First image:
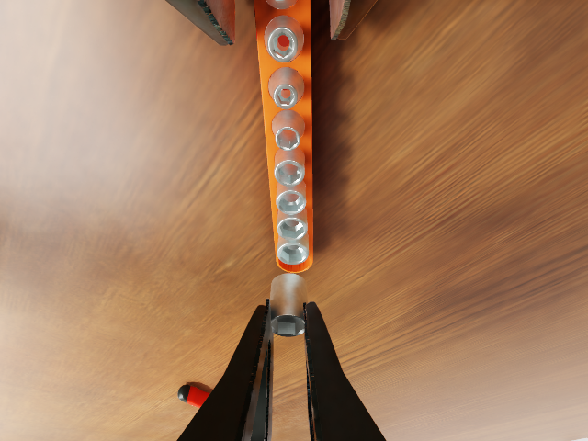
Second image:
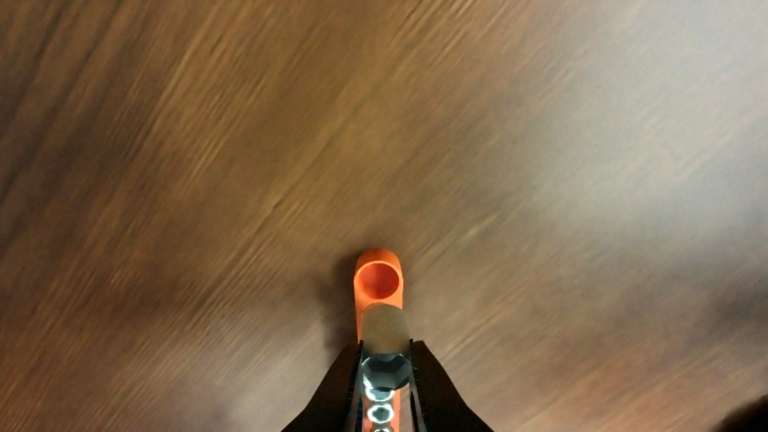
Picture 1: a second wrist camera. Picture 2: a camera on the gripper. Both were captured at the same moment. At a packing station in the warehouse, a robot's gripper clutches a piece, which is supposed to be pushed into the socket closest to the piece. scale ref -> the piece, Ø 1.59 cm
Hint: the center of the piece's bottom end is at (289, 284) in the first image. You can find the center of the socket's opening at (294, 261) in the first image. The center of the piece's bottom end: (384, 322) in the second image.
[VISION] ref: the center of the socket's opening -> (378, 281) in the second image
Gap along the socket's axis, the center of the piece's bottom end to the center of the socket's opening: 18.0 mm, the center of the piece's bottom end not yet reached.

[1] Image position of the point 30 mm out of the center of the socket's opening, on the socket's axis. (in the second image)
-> (378, 335)
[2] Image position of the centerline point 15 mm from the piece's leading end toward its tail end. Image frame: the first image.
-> (288, 314)
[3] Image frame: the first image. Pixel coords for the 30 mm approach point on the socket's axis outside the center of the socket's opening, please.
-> (294, 314)
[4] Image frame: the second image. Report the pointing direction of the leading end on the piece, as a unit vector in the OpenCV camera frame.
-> [-0.02, -0.37, 0.93]
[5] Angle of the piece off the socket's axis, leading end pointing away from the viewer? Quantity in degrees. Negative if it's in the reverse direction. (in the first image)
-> +2
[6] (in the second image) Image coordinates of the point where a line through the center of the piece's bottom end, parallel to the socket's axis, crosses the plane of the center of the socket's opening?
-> (384, 292)
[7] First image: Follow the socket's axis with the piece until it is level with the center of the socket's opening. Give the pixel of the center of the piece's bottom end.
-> (290, 255)
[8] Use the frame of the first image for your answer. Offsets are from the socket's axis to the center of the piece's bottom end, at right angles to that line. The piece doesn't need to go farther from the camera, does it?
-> Yes, it does.
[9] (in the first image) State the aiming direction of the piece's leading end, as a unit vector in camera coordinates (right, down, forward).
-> [0.01, -0.61, 0.79]
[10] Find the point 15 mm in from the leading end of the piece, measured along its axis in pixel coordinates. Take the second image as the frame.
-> (386, 357)
